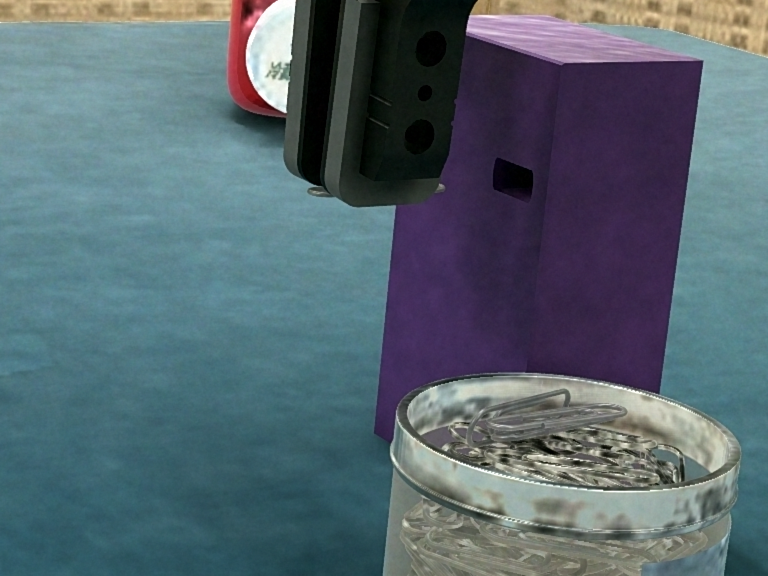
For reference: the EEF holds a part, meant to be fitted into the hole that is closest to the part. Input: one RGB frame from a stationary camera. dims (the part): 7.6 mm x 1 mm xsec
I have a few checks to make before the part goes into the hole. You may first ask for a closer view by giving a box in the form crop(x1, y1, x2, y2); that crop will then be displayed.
crop(400, 60, 580, 240)
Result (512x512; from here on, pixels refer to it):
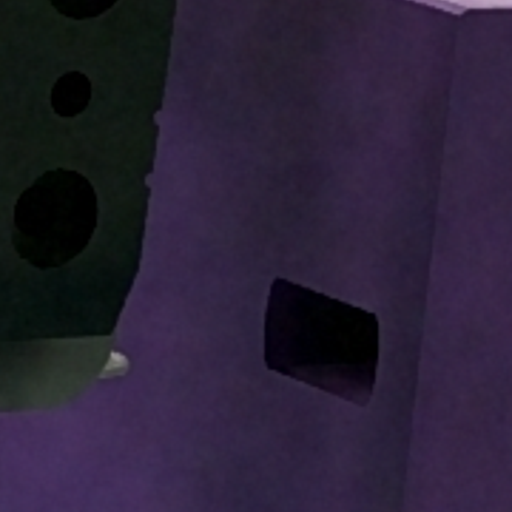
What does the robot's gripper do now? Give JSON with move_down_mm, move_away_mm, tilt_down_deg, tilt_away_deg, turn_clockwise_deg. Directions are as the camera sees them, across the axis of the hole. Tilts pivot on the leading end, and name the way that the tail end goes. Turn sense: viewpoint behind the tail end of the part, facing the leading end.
{"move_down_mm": -0.5, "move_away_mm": -0.7, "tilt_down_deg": 0, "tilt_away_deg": 0, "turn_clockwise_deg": 3}
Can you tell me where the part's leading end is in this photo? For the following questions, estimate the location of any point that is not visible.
(118, 359)
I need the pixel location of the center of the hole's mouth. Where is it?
(320, 341)
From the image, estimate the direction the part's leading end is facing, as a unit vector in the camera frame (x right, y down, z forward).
[0.84, -0.07, 0.54]
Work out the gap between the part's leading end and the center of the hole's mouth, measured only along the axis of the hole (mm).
16.2 mm
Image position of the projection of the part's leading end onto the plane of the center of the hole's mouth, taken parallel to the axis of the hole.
(314, 349)
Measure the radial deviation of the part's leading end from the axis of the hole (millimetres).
0.9 mm
